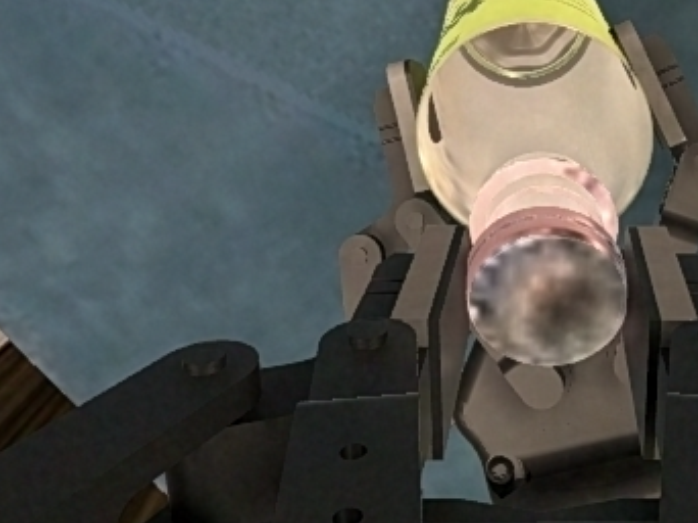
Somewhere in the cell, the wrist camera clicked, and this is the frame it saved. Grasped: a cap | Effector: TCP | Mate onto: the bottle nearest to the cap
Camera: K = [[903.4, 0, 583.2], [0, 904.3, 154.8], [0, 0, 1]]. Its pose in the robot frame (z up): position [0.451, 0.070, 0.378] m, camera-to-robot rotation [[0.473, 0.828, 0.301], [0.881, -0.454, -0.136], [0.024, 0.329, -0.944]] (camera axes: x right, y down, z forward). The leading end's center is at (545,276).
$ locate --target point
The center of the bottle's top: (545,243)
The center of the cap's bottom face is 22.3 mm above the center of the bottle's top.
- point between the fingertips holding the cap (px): (546,293)
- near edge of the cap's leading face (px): (548,205)
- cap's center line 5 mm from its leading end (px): (545,291)
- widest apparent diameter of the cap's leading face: 160 px
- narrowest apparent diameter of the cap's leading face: 136 px
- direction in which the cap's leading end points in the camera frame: [-0.03, -0.41, 0.91]
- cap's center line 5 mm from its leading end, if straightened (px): (545,289)
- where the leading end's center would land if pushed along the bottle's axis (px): (547,225)
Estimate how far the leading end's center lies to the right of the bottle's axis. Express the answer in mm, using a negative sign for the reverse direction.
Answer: +0.3
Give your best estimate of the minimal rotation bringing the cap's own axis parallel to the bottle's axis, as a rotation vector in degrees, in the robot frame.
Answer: [-2, -5, 0]
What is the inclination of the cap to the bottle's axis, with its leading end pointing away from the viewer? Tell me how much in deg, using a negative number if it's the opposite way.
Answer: -5
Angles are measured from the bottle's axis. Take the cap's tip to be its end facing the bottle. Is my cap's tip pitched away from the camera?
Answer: No.
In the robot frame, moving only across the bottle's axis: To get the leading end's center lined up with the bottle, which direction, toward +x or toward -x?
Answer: +x
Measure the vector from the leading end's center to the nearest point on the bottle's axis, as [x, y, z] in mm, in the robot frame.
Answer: [3.2, -2.2, 0.0]
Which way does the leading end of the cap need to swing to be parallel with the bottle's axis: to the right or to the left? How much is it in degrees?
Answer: 0°
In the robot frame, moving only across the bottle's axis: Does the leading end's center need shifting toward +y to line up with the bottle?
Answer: no
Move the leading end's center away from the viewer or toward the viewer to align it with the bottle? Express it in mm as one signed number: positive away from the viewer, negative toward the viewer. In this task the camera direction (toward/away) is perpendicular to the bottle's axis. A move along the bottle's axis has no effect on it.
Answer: +3.9
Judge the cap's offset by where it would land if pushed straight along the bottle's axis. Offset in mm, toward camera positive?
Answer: 3.9 mm
